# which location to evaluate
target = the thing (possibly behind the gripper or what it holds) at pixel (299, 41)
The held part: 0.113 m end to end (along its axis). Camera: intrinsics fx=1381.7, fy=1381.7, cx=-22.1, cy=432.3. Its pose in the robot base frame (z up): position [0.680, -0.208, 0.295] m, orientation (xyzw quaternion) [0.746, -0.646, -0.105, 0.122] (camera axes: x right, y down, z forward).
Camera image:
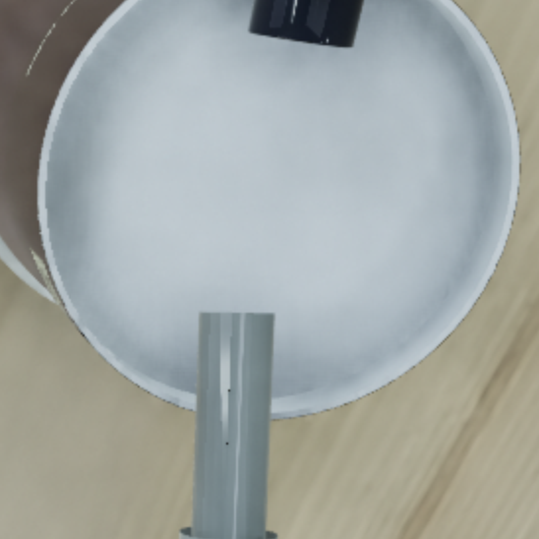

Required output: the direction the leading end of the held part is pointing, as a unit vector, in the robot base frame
[0.97, 0.12, -0.23]
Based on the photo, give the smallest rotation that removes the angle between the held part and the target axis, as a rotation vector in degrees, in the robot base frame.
[0, -13, -7]
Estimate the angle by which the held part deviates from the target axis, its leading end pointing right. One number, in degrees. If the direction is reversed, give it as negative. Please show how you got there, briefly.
Leading end at (236, 312)
20 mm back along its center line: (230, 478)
If it were straight, that would be at (204, 468)
The difference has a component of 27.4 px right
At about 8.29 px/mm, that's 27.4 / 8.29 = 3.3 mm
Its rear end leans asin(3.3 / 20) = 9° that way, so its leading end points left
Final answer: -9
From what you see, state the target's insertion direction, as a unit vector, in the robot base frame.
[1.00, 0.00, 0.00]
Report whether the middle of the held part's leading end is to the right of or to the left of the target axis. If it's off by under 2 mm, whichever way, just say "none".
none
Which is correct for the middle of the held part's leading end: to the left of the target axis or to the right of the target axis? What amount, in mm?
Left, 0.7 mm
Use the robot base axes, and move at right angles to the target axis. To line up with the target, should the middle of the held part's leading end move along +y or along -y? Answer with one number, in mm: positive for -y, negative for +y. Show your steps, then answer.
Move right ≈ 0.7 mm, along [0.00, -0.98, 0.22]
Move to the far side ≈ 7.8 mm, along [0.00, -0.22, -0.98]
y: 0.7 × -0.98 + 7.8 × -0.22 = -2.4 mm
Final answer: +2.4
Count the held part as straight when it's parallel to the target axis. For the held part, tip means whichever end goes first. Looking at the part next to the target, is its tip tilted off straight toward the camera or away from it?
Its tip is tilted off away from the camera.
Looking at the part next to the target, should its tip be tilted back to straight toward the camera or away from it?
Its tip should be tilted back toward the camera.
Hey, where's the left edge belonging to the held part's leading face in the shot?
(198, 311)
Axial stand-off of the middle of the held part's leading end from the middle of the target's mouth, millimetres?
31.6 mm
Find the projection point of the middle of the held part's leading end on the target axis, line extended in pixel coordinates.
(245, 301)
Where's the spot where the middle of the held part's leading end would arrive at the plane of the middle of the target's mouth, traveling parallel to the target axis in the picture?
(293, 41)
